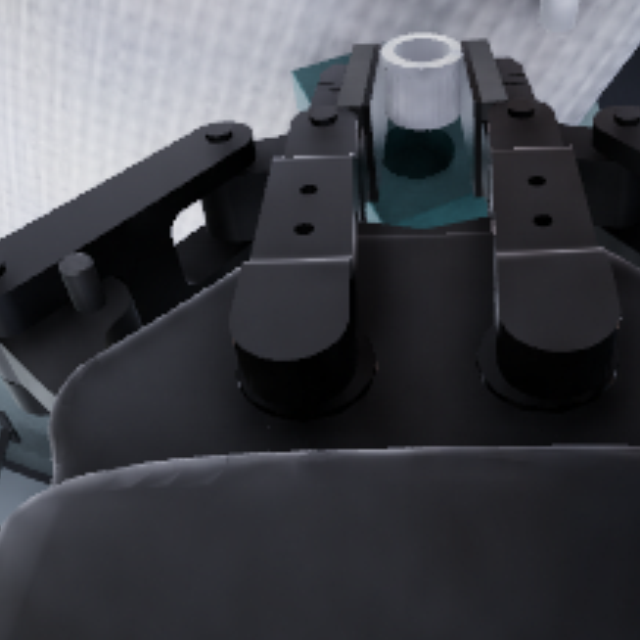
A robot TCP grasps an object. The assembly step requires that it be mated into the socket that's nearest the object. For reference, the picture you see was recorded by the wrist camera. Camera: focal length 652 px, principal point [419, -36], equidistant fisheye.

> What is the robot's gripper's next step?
Tilt the object's rear end 13° toward the viewer, pivoting on its leading end. Shift the object 2 mm to the left and 1 mm away from the viewer. Then guide it straight in.
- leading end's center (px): [423, 111]
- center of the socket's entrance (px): [416, 149]
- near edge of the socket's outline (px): [415, 178]
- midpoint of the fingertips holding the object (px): [423, 90]
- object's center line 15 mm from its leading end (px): [422, 55]
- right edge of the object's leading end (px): [461, 110]
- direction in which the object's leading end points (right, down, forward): [0.01, 0.96, 0.29]
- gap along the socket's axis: 14 mm
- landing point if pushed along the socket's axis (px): [422, 151]
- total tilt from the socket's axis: 13°
